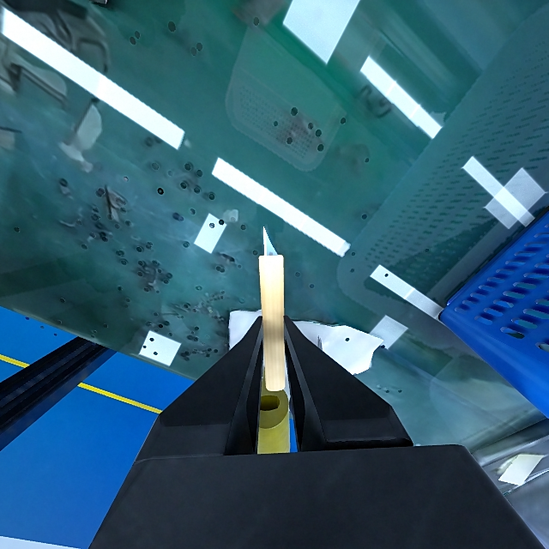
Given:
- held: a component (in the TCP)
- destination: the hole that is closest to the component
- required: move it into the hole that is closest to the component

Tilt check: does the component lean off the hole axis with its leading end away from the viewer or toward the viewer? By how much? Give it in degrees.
Toward, 5°
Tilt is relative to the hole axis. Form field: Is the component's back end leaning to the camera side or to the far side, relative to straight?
The back end leans 5° to the far side.
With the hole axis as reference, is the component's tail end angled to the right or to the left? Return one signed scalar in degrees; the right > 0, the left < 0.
2
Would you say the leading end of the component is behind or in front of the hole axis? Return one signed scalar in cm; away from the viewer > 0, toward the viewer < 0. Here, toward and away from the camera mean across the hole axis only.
-0.3
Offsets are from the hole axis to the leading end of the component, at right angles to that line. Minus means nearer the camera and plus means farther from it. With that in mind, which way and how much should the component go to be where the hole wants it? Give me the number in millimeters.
+3 mm
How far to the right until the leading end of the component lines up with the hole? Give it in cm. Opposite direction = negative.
-0.7
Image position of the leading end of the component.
(275, 387)
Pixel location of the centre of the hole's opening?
(267, 402)
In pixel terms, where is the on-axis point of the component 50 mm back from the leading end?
(273, 330)
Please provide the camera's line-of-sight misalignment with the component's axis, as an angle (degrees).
41°
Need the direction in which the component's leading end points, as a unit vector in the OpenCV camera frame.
[0.03, 0.97, 0.23]
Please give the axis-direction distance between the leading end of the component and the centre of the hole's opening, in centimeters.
2.0 cm
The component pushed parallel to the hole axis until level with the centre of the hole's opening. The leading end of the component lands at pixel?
(276, 405)
